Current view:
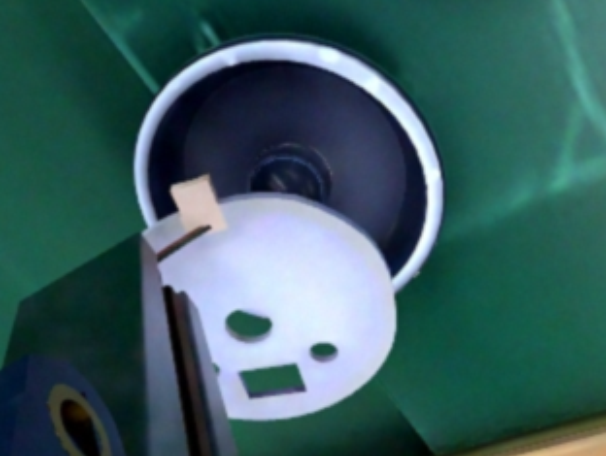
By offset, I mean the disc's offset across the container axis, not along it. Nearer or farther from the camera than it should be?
farther
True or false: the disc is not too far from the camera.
False
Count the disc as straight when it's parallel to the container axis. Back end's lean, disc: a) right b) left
a
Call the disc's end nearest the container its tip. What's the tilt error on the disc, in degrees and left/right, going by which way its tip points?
9° left
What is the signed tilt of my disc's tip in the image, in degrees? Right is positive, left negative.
-9°
